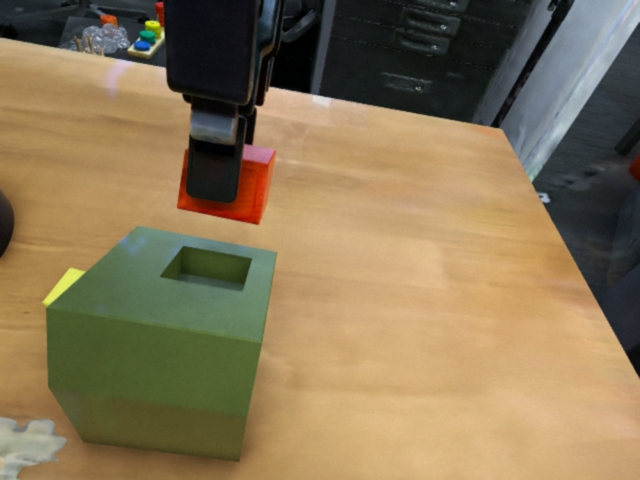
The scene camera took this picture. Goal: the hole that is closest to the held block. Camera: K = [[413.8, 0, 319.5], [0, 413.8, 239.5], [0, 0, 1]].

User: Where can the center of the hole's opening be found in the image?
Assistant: (210, 266)
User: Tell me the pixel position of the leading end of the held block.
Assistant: (226, 205)
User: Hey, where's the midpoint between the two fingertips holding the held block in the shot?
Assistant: (219, 188)
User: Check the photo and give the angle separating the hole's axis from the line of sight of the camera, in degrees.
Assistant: 63
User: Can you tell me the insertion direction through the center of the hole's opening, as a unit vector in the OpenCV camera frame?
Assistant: [-0.22, 0.91, 0.36]
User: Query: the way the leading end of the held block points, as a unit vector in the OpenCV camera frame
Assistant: [-0.22, 0.91, 0.35]
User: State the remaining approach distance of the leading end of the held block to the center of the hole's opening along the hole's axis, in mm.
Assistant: 34 mm
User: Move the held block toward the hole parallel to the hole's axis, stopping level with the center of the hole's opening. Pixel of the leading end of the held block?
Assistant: (217, 266)
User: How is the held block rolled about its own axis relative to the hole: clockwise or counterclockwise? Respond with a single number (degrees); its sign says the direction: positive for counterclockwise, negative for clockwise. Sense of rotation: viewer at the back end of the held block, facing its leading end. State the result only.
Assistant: -1
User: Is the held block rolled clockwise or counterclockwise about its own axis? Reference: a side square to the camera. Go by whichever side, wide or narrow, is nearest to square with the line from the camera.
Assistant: Clockwise
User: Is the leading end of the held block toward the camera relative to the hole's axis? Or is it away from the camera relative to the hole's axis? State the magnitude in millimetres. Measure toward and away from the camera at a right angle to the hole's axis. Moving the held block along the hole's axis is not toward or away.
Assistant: 1 mm away
